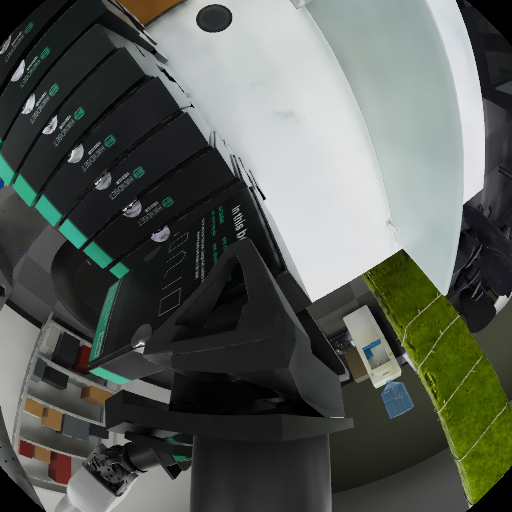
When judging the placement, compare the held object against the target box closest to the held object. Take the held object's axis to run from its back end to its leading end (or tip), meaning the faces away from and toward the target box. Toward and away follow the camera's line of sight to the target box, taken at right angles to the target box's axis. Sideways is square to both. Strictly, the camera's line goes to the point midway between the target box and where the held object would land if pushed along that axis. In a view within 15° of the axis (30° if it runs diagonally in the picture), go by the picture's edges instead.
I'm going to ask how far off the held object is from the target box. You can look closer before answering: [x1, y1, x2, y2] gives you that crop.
[80, 110, 370, 400]
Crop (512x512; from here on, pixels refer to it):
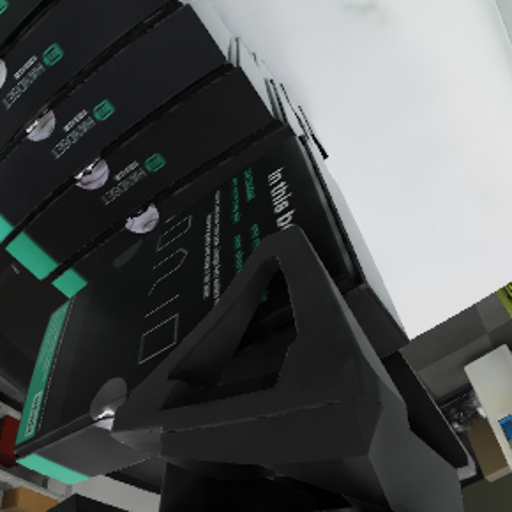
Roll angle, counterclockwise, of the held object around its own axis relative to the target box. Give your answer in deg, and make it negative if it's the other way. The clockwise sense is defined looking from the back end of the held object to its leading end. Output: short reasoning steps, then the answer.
Across its leading end, its midline runs from x=146, y=233 to x=193, y=276
Matched to the target box, that would run from x=148, y=232 to x=192, y=276
So it's rolled about 3° counterclockwise
Answer: 3
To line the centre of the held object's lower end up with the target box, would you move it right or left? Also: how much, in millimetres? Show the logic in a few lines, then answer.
Leading end at x=171, y=255, target box at x=163, y=230
Gap along the axis ≈ 25.5 mm
Pushed straight on, it lands at x=175, y=230
Its miss has a component of 11.3 px right
Scale that way ≈ 1.58 px/mm
Offset = 11.3 / 1.58 = 7.2 mm
Answer: Left, 7.2 mm
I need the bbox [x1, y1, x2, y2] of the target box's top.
[55, 131, 315, 307]
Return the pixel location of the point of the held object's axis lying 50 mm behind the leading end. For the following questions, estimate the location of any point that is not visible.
x=163, y=321
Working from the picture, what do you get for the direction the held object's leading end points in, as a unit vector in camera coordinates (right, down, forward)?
[-0.18, -0.63, 0.76]
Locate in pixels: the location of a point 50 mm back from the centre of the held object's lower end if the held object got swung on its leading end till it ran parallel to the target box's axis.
x=161, y=321
